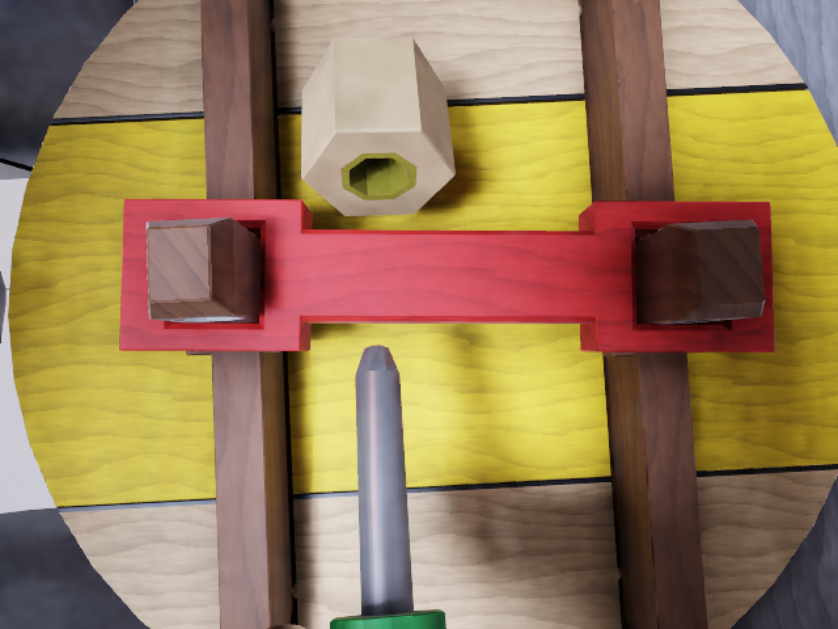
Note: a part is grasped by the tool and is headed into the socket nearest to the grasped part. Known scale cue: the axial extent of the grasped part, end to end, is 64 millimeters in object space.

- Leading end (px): (376, 348)
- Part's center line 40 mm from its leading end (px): (388, 626)
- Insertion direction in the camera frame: [-0.07, -0.91, 0.42]
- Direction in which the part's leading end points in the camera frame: [-0.07, -0.91, 0.41]
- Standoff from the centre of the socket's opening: 31.7 mm
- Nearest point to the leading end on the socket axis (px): (388, 341)
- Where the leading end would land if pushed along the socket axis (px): (369, 188)
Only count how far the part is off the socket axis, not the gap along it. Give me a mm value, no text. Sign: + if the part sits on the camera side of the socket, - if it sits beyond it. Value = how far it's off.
-3.0
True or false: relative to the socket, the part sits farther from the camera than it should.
True
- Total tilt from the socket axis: 0°
